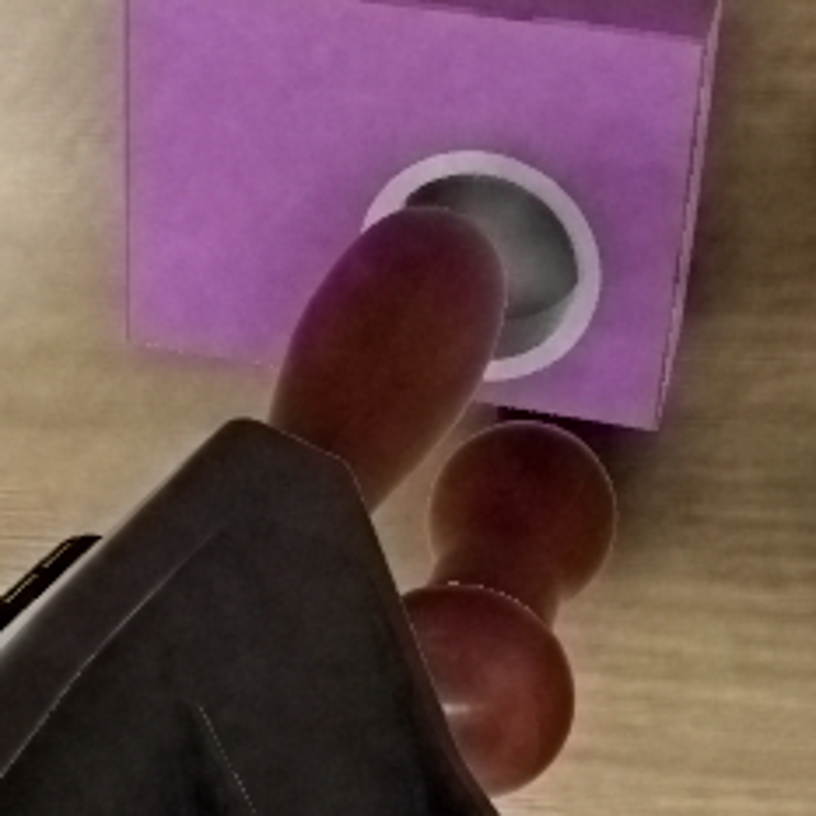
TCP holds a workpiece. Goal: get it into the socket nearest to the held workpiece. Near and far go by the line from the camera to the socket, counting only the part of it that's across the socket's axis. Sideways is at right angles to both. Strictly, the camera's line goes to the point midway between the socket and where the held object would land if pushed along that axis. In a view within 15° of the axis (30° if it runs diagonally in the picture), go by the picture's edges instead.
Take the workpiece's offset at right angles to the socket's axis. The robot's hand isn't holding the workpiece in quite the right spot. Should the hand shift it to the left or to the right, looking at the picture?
It should shift it to the right.
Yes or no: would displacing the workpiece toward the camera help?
No
